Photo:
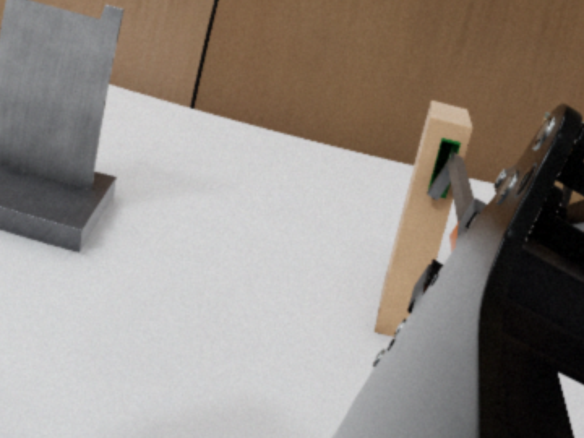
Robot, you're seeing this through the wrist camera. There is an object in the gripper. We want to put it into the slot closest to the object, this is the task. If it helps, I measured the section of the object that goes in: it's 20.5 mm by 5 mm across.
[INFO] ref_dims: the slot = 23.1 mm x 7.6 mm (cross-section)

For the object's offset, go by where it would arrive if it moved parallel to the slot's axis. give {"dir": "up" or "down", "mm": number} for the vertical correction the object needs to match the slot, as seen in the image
{"dir": "up", "mm": 2.2}
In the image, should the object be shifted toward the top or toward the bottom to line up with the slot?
Toward the top
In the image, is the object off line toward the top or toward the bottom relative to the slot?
Toward the bottom
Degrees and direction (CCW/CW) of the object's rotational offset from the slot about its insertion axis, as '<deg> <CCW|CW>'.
18 CW
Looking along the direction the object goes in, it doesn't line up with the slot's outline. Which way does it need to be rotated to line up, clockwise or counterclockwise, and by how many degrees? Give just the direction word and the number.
counterclockwise 18
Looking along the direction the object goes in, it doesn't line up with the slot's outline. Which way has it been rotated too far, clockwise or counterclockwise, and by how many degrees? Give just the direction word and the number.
clockwise 18
